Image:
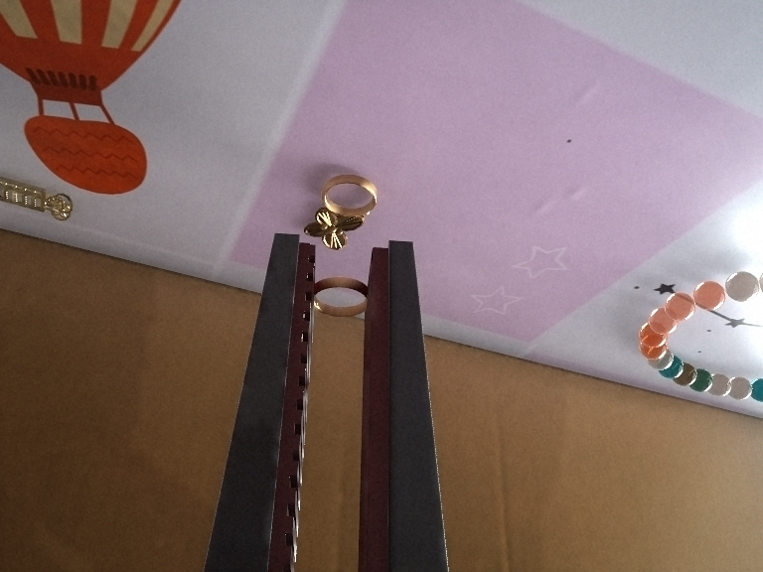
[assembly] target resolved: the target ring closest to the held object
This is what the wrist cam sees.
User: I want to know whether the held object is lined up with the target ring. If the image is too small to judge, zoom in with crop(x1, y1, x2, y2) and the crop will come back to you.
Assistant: crop(250, 150, 470, 370)
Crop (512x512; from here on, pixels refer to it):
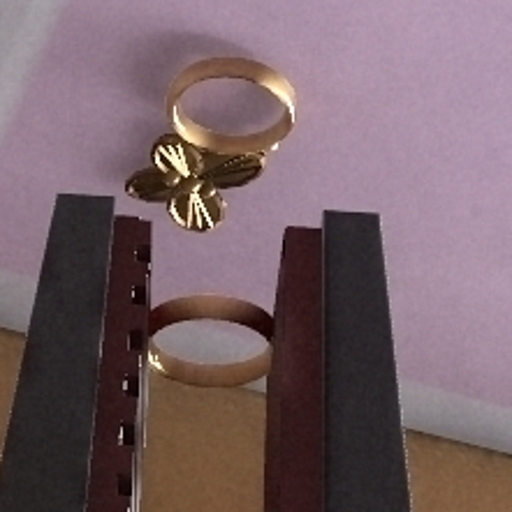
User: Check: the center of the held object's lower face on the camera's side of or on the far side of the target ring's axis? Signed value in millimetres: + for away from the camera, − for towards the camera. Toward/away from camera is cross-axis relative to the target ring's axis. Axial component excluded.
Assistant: 0.3
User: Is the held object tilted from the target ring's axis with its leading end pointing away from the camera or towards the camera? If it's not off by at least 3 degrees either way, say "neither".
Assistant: neither
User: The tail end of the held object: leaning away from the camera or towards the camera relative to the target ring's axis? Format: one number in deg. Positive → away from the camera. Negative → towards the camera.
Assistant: 0
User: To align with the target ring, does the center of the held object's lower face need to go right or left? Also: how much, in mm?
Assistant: right, 0.8 mm
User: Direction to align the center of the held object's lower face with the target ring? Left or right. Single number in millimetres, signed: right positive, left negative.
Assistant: 0.8
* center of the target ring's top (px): [233, 118]
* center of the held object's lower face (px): [207, 331]
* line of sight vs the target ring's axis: 50 degrees
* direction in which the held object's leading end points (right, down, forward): [0.01, -0.84, 0.54]
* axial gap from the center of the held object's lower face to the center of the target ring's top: 24.3 mm
